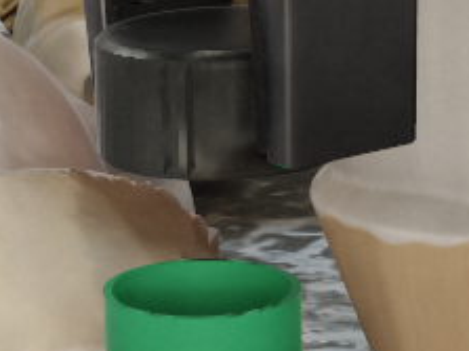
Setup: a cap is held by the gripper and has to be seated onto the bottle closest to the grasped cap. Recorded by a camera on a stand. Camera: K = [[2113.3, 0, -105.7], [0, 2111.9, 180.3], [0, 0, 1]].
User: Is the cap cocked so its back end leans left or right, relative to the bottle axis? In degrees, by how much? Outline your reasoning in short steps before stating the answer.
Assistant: Lower end at (223, 147)
10 mm back along its center line: (220, 79)
If it were straight, that would be at (221, 79)
The difference has a component of 0.6 px left
At about 7.19 px/mm, that's 0.6 / 7.19 = 0.1 mm
Its back end leans asin(0.1 / 10) = 1° that way, so its lower end points right
Answer: left, 1 degree
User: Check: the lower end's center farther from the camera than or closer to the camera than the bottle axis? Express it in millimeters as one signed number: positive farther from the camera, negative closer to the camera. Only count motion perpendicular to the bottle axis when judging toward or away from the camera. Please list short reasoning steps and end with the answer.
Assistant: Lower end at (223, 147), bottle at (201, 287)
Gap along the axis ≈ 19.4 mm
Pushed straight on, it lands at (227, 278)
Its miss has a component of 8.6 px farther from the camera
Scale that way ≈ 2.12 px/mm
Offset = 8.6 / 2.12 = 4.1 mm
Answer: 4.1
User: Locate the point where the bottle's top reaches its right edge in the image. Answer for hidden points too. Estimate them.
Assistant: (302, 285)
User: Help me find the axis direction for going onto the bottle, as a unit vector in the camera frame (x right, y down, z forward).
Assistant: [0.07, 0.97, 0.25]
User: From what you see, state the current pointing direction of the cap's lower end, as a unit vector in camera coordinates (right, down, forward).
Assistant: [0.08, 0.96, 0.25]
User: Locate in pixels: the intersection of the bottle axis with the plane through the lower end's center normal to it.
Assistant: (196, 155)
